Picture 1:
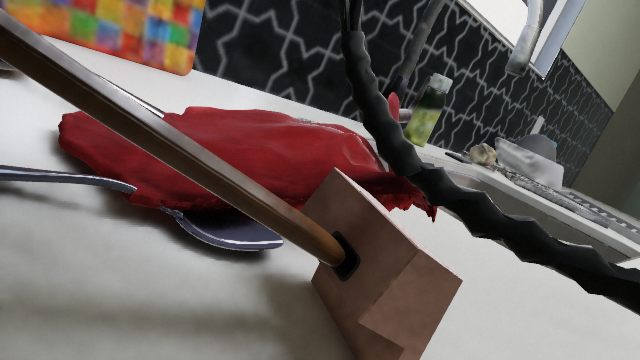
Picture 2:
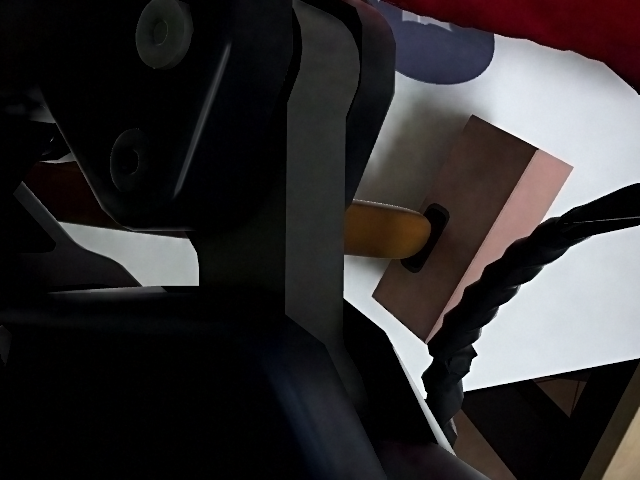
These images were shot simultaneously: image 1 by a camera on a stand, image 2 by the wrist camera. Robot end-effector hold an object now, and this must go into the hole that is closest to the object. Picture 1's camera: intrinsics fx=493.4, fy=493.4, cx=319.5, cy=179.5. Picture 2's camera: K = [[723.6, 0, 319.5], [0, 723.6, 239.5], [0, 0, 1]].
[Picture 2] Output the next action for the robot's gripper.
Tilt the object's tail end 5° toward the top of the picture, pivoting on its leading end. Twist it 5° anticlockwise, as seen from its tail end. Then push it straight in.

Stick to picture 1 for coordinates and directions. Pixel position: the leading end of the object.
(339, 255)

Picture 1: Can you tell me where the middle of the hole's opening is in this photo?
(339, 254)

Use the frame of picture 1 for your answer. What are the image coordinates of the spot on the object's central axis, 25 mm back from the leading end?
(291, 223)

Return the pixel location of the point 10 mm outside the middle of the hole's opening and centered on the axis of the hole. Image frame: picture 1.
(320, 242)

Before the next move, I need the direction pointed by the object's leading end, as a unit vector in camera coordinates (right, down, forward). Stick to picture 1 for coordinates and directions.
[0.66, 0.51, 0.55]

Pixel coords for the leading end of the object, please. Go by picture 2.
(423, 238)

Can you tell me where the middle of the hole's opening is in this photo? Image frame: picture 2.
(424, 238)

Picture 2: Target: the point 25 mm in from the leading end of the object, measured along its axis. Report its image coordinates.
(374, 230)

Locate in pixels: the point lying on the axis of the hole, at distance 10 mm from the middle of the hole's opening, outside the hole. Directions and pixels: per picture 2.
(406, 232)

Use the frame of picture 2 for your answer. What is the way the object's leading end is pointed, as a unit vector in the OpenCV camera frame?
[0.71, 0.09, 0.69]

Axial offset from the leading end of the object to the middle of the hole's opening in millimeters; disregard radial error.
0.0 mm

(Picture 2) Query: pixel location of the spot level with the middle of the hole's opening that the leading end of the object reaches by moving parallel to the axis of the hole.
(423, 238)

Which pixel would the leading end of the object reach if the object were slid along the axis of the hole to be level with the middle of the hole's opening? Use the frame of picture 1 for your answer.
(339, 255)
